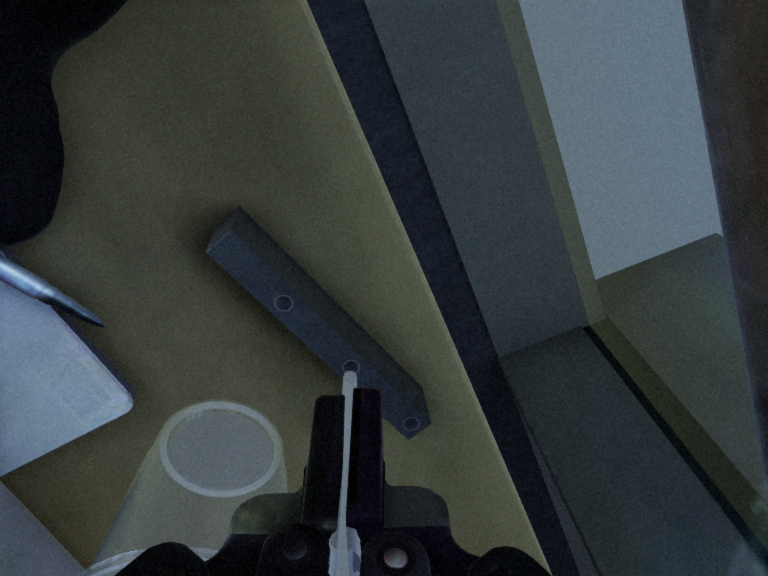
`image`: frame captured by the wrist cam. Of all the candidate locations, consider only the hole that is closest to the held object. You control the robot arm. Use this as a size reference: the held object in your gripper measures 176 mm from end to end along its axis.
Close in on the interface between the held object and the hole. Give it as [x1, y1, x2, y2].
[300, 330, 400, 430]
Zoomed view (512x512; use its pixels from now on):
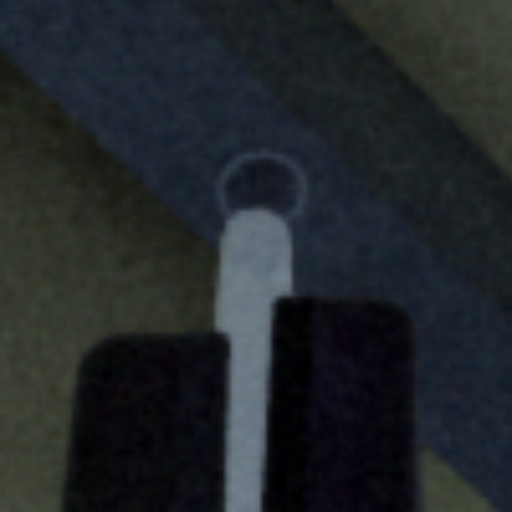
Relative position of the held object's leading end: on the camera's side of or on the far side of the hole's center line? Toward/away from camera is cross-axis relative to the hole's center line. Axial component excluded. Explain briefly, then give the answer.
Leading end at (256, 241), hole at (262, 190)
Gap along the axis ≈ 2.3 mm
Pushed straight in, it lands at (255, 227)
Its miss has a component of 35.7 px away from the camera
Scale that way ≈ 9.73 px/mm
Offset = 35.7 / 9.73 = 3.7 mm
Answer: Far side
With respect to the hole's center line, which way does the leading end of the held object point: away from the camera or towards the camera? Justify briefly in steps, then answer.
If it were straight, the held object would be seen about 33° from end-on
It's seen about 10° from end-on
Its back end leans 33 - 10 = 23° towards the camera, so its leading end points away from the camera
Answer: Away
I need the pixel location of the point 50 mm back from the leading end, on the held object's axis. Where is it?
(252, 369)
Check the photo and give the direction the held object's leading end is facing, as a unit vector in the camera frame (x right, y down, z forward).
[-0.05, -0.04, 1.00]
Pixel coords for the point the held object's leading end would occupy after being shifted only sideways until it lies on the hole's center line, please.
(263, 205)
